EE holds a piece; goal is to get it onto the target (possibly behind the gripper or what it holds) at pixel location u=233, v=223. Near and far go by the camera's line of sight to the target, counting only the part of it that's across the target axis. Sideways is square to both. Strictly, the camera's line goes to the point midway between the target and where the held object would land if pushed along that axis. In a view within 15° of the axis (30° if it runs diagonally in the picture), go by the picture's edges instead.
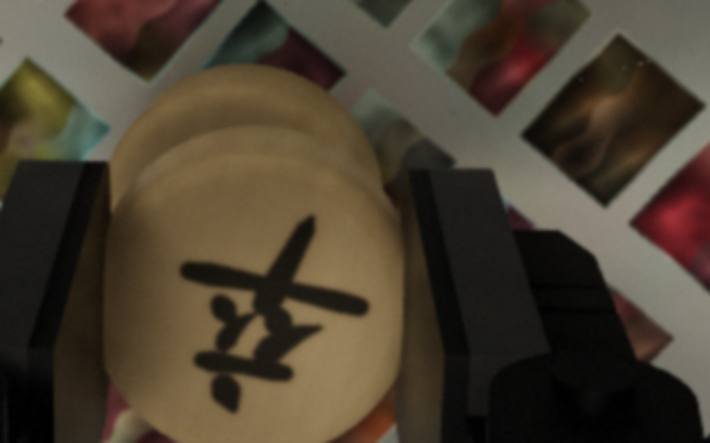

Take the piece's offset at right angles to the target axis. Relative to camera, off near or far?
Near
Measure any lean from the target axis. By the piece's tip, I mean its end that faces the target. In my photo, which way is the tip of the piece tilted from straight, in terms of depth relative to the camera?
Away from the camera
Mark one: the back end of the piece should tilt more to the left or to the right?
left
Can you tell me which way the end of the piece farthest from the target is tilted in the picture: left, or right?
Right
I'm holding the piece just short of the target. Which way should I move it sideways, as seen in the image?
Left.
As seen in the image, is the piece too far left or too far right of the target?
Too far right
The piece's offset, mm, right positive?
4 mm
